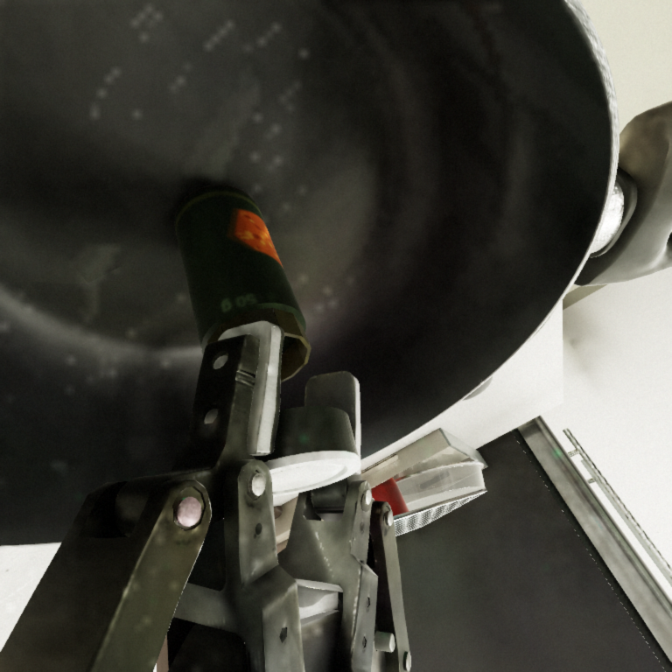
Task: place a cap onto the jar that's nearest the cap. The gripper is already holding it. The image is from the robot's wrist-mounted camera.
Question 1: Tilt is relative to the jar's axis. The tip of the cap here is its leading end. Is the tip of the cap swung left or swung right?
It's swung right.

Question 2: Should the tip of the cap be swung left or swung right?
It should be swung left.

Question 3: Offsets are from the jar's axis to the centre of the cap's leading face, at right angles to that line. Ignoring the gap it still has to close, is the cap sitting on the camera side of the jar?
Yes

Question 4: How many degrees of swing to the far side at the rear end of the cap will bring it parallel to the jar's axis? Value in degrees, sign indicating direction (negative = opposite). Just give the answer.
-3
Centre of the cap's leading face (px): (288, 433)
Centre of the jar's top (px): (264, 364)
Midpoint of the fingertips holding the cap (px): (297, 348)
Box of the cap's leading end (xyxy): [223, 405, 348, 455]
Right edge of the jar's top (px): (311, 349)
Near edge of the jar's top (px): (254, 336)
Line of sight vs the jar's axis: 58°
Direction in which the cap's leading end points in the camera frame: [-0.23, -0.82, 0.52]
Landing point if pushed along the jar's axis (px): (264, 360)
